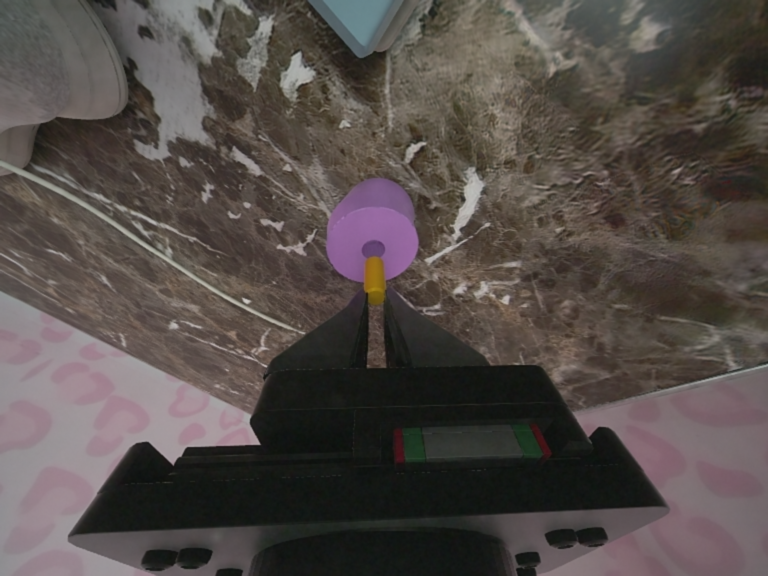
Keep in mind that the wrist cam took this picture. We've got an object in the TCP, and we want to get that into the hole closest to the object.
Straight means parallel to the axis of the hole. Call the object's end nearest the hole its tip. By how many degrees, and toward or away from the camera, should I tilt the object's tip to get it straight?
7 degrees, toward the camera.

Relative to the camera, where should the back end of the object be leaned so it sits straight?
Away from the camera

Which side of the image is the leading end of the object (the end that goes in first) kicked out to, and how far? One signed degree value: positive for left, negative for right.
-4°

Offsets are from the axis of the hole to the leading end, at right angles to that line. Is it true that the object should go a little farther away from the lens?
No

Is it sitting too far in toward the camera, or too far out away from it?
Too far out away from it

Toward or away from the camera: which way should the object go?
Toward the camera
